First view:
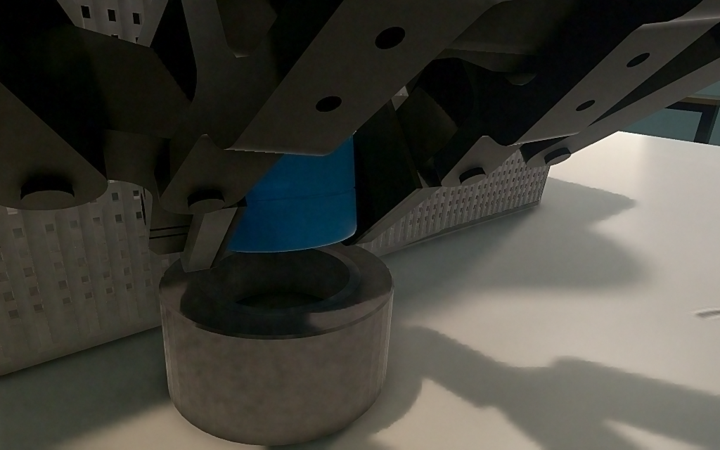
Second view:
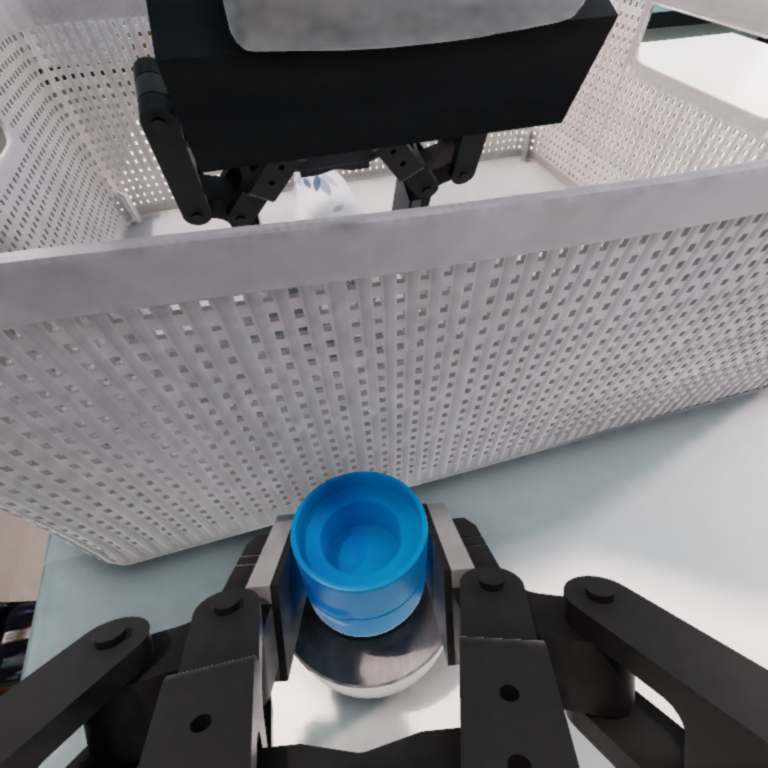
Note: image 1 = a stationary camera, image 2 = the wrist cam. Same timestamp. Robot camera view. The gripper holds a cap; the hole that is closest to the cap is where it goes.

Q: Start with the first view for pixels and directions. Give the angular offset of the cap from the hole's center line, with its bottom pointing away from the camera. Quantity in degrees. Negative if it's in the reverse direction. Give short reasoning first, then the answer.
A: If it were straight, the cap would be seen about 68° from end-on
It's seen about 80° from end-on
Its top leans 80 - 68 = 12° farther from the camera, so its bottom points closer to the camera
So: -12

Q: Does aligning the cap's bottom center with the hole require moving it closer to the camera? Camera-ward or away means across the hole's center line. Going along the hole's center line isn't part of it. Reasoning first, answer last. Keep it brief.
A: The first view: bottom at (288, 238), hole at (281, 272)
The second view: bottom at (367, 576), hole at (366, 575)
Let g be the gap along the axis, d the offset away from the first view's camera, and s the offset to the right in the first view
s ≈ 1.8 mm
In the first view it looks 8.1 mm out along the axis: 0.9 g + 0.44 d = 8.1
In the second view it looks -0.3 mm out along the axis: 0.29 g + 0.85 d - 0.45 s = -0.3
Solving: g = 10.4 mm, d = -3.0 mm
So: no

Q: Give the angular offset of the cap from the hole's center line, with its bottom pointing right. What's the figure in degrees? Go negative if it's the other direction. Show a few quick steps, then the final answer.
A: Bottom at (288, 238)
10 mm back along its center line: (284, 196)
If it were straight, that would be at (289, 197)
The difference has a component of 4.1 px left
At about 4.38 px/mm, that's 4.1 / 4.38 = 0.9 mm
Its top leans asin(0.9 / 10) = 5° that way, so its bottom points right
So: +5
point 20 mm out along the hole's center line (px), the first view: (281, 195)
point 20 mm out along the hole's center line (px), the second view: (362, 552)
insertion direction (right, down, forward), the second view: [0.02, 0.64, 0.77]
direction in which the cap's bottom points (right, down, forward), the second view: [0.05, 0.79, 0.61]
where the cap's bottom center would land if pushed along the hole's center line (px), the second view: (368, 587)
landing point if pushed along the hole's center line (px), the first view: (288, 278)
